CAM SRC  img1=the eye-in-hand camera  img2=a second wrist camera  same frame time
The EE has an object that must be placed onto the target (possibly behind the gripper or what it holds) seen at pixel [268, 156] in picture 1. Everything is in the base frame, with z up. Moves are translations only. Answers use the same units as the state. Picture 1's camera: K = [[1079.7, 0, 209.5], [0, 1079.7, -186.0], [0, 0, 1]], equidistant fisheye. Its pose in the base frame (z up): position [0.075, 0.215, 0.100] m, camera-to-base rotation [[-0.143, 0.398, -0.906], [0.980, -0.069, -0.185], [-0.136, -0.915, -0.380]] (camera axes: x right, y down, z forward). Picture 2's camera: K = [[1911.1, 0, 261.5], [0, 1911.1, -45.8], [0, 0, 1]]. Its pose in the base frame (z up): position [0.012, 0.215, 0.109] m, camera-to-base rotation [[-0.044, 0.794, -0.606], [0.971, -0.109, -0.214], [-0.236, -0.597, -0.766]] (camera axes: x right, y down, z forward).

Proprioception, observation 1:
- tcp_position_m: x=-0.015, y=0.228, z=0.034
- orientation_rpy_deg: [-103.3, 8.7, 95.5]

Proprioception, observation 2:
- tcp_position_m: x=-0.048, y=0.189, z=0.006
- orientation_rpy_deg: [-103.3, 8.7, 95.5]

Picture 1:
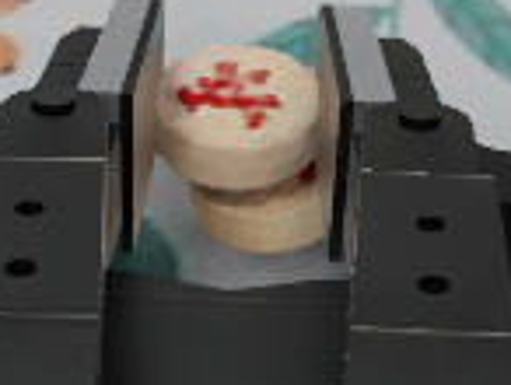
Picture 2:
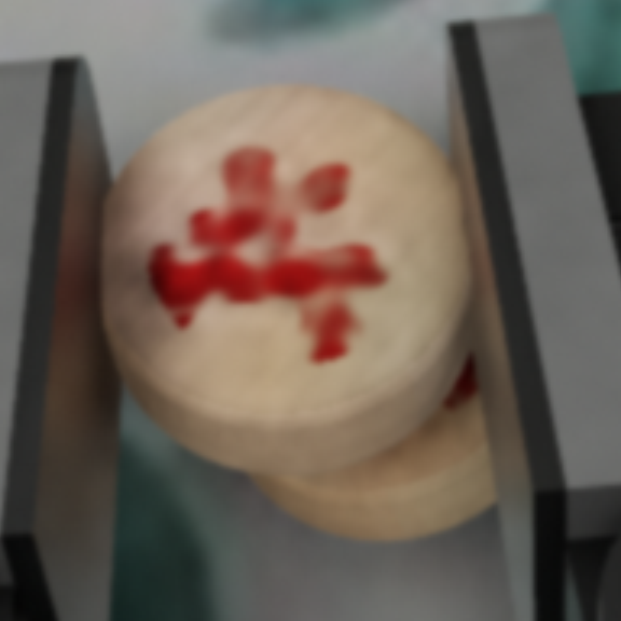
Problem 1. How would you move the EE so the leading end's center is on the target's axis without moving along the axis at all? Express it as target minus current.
x=-0.001, y=0.004, z=0.000

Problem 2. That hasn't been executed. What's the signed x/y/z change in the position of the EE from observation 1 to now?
x=-0.033, y=-0.039, z=-0.028

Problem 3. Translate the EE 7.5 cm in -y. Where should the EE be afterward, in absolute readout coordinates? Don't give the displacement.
x=-0.048, y=0.114, z=0.006
